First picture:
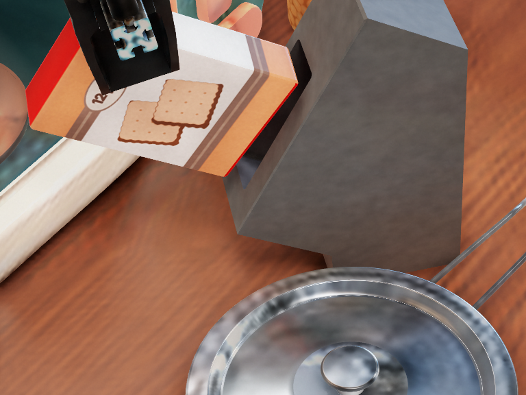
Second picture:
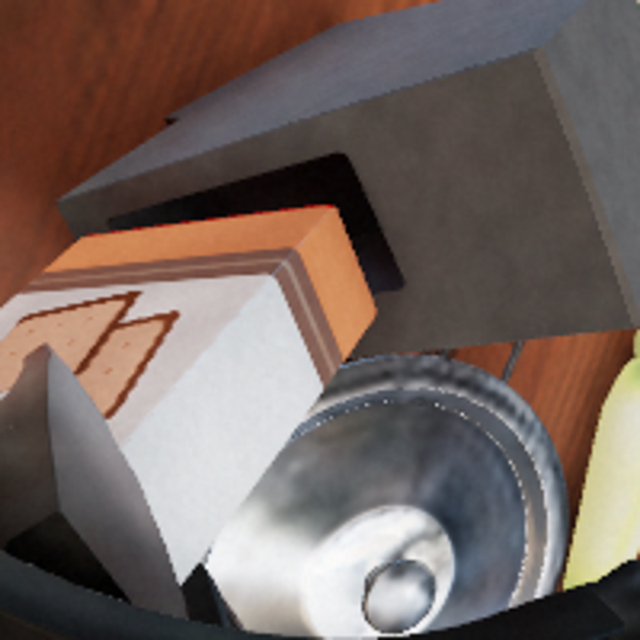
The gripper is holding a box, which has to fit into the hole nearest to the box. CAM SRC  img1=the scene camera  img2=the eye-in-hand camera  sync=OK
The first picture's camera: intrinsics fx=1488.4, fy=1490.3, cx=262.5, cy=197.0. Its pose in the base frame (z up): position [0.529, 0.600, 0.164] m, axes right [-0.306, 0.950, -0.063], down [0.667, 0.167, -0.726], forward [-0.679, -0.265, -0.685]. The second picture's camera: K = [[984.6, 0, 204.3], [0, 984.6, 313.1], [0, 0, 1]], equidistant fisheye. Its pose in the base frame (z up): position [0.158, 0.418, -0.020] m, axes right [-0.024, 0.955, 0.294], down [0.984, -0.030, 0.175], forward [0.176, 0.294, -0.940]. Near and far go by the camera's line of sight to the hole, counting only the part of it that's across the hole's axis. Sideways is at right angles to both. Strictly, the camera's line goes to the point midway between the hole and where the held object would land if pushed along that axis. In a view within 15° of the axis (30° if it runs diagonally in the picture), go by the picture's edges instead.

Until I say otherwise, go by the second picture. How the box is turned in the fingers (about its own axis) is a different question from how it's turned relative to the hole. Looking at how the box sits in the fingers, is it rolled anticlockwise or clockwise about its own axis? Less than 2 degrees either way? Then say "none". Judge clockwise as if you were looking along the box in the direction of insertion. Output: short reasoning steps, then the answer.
Across its leading end, its midline runs from (196, 217) to (243, 318)
Square in the fingers, that would run from (190, 218) to (250, 317)
So it's rolled about 9° clockwise
Answer: clockwise
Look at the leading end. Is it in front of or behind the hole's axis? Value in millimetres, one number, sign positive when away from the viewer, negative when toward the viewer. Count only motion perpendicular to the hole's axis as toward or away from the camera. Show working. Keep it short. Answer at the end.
The second picture: leading end at (221, 268), hole at (240, 250)
The first picture: leading end at (257, 113), hole at (271, 115)
Let g be the gap along the axis, d the offset away from the second picture's camera, and s the offset downward in the second picture
s ≈ 0.2 mm
In the second picture it looks 4.0 mm out along the axis: 0.74 g + 0.67 d = 4.0
In the first picture it looks 0.7 mm across the axis (down is positive): 0.97 d + 0.23 s = 0.7
Solving: g = 4.8 mm, d = 0.7 mm
Answer: +0.7
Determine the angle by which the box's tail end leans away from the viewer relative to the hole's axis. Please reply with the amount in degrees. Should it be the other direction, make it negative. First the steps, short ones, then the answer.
Leading end at (221, 268)
30 mm back along its center line: (100, 397)
If it were straight, that would be at (85, 385)
The difference has a component of 3.0 px toward the viewer
At about 4.0 px/mm, that's 3.0 / 4.0 = 0.8 mm
Its tail end leans asin(0.8 / 30) = 2° that way, so its leading end points away from the viewer
Answer: -2
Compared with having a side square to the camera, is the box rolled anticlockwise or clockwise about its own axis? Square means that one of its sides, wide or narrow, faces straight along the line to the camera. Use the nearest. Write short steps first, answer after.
Across its leading end, its midline runs from (196, 217) to (243, 318)
Square to the camera, that would run from (177, 227) to (264, 310)
So it's rolled about 31° clockwise
Answer: clockwise
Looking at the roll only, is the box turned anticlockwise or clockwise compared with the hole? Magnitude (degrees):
clockwise, 7 degrees
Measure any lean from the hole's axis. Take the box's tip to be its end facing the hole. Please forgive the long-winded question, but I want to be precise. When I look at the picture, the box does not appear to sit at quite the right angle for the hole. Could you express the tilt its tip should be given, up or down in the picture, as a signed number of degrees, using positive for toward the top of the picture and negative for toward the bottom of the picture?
-5°
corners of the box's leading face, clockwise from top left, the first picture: (289, 46), (301, 84), (227, 179), (218, 141)
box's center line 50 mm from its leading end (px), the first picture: (124, 76)
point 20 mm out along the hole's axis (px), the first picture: (217, 100)
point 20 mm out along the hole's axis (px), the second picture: (157, 321)
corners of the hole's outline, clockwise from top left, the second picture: (104, 219), (345, 149), (408, 288), (161, 326)
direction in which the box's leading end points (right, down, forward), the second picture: [0.52, -0.57, 0.64]
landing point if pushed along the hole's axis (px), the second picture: (239, 253)
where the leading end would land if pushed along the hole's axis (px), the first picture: (270, 117)
